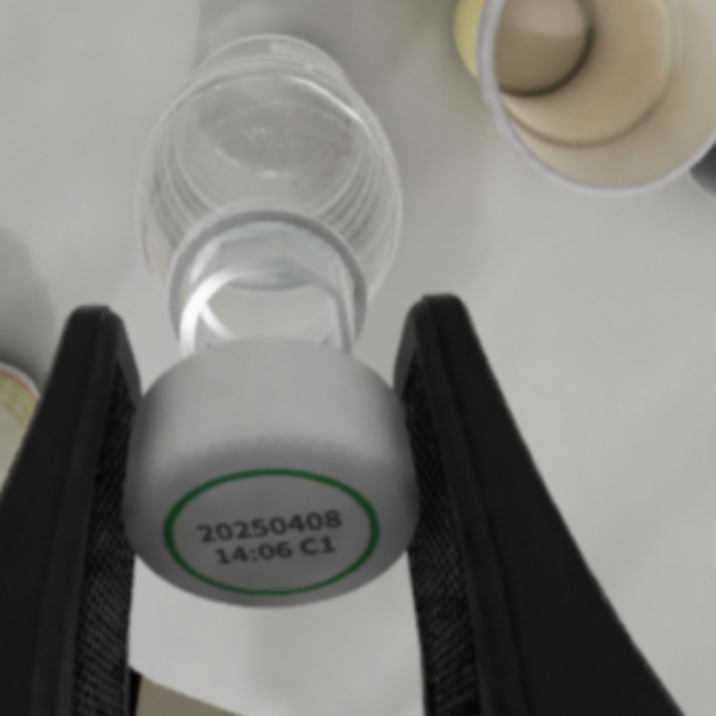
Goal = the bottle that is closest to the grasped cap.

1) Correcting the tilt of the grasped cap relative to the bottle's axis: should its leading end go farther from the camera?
yes
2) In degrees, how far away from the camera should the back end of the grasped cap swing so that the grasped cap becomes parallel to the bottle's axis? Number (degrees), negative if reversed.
-14
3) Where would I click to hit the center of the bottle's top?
(267, 340)
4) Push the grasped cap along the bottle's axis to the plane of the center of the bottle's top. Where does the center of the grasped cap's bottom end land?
(268, 337)
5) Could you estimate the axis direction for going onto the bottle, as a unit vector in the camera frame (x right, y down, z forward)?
[-0.02, -0.32, 0.95]
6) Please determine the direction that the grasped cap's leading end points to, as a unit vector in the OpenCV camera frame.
[-0.04, -0.55, 0.83]
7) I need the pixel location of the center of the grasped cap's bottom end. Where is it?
(269, 438)
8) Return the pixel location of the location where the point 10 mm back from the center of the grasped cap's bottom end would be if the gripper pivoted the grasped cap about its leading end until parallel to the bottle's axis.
(269, 489)
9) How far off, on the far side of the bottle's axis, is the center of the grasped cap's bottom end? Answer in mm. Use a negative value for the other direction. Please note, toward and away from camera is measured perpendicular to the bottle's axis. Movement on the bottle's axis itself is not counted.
-0.5
